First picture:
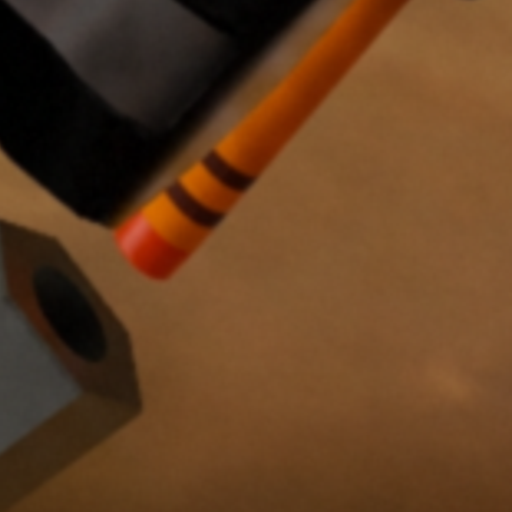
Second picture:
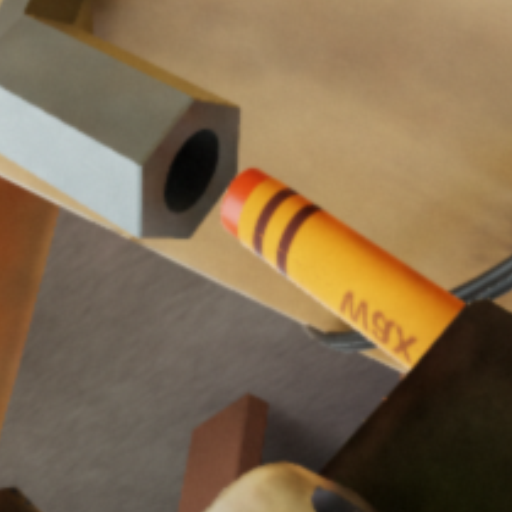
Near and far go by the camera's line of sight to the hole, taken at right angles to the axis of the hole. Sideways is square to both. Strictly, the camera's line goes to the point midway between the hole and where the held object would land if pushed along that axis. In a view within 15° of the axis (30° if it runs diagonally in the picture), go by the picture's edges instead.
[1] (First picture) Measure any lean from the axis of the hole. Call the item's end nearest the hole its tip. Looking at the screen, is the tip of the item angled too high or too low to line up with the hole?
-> Too low
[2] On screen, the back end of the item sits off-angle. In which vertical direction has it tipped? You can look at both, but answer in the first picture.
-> Up
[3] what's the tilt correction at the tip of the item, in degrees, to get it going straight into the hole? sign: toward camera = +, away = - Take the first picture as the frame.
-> +3°
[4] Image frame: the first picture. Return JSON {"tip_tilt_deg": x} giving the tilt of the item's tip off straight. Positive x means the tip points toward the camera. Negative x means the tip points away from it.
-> {"tip_tilt_deg": -3}
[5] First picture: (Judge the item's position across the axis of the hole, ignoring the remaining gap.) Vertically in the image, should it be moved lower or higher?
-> Lower
